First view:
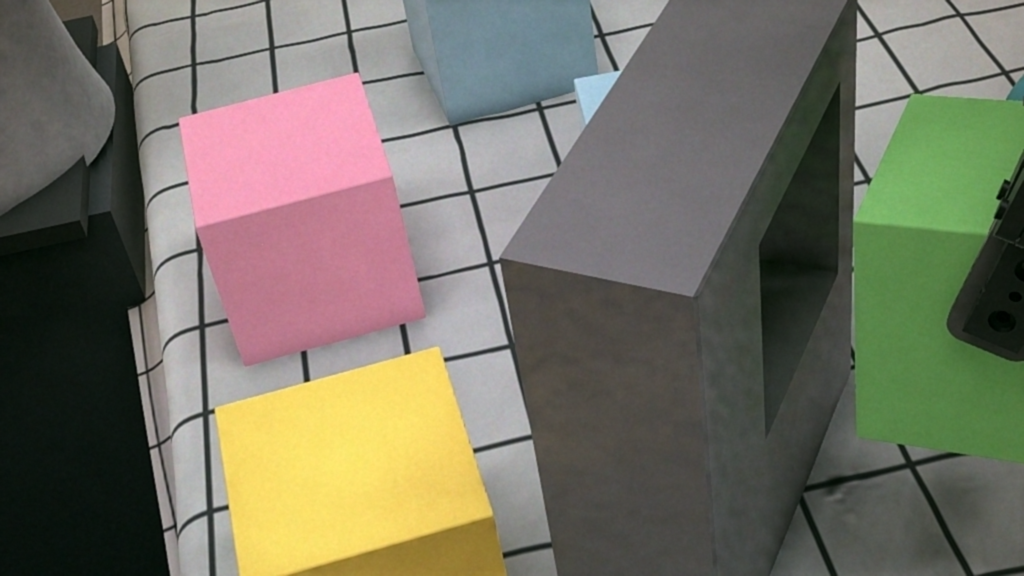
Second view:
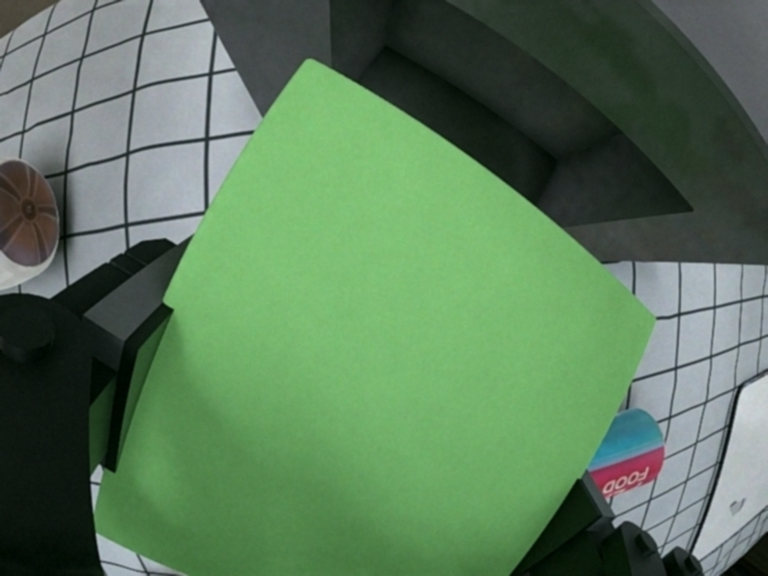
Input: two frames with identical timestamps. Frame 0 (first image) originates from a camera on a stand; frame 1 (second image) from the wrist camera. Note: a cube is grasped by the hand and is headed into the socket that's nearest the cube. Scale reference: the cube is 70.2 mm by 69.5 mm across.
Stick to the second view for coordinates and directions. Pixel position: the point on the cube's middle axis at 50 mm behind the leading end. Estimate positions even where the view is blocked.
(329, 427)

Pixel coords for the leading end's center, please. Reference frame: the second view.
(438, 224)

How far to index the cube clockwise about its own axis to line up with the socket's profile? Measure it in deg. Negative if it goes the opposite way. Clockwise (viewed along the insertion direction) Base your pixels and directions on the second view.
-8.1

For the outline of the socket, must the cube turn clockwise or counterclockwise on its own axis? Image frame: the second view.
counterclockwise

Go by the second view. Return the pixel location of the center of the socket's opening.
(466, 136)

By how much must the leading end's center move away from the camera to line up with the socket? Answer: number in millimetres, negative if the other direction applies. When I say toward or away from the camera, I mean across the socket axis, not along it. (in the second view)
0.0

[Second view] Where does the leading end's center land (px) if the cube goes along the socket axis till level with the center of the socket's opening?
(484, 147)

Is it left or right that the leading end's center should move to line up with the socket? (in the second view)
left

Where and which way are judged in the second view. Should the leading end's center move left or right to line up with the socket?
left

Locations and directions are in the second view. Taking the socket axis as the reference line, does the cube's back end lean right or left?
right

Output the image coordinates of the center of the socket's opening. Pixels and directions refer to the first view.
(802, 260)

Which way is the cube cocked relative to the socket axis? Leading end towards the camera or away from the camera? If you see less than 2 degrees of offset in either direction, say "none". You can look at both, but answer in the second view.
away

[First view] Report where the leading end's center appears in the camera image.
(883, 262)

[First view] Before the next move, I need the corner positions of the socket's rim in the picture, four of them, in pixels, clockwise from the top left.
(840, 80), (838, 273), (765, 440), (758, 245)

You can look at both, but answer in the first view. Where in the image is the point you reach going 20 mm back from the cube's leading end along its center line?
(957, 270)

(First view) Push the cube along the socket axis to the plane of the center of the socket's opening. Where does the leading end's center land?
(807, 248)

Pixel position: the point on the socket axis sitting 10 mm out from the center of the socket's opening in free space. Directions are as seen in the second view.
(446, 170)

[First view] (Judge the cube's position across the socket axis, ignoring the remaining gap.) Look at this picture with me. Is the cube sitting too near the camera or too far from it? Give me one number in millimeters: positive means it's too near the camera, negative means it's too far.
-2.9 mm

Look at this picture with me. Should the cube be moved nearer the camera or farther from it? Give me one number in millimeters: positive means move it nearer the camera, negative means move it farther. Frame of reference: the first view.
+2.9 mm
